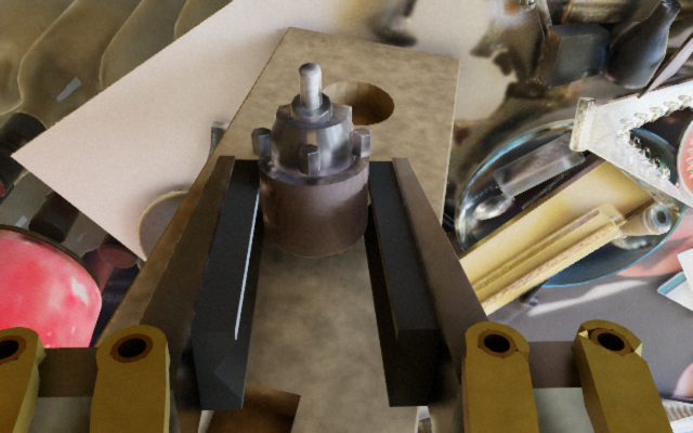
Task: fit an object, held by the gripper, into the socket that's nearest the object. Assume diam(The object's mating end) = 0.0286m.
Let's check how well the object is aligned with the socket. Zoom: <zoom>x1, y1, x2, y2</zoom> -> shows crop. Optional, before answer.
<zoom>100, 0, 530, 430</zoom>
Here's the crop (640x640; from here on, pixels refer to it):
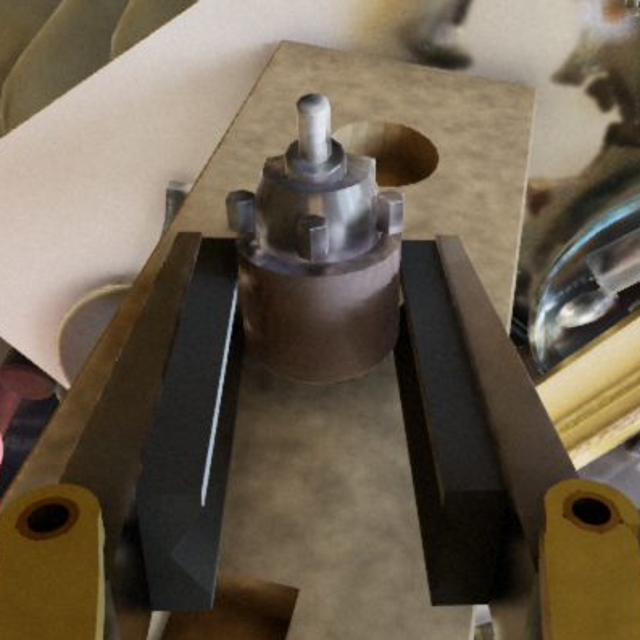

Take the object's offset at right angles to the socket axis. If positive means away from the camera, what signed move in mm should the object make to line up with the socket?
+9 mm

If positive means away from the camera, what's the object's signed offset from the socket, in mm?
-9 mm

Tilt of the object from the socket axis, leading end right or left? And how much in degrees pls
right, 5°

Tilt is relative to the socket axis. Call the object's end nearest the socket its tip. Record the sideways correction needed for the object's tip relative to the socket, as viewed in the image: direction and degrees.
Left, 5°

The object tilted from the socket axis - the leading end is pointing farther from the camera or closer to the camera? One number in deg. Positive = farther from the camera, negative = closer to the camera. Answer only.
-12

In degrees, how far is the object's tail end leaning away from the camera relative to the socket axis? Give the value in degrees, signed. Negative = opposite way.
+12

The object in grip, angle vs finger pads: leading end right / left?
right
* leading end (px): (322, 341)
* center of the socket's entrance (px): (321, 328)
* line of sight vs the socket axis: 44°
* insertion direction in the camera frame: [-0.09, 0.69, 0.72]
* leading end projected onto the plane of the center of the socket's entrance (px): (320, 361)
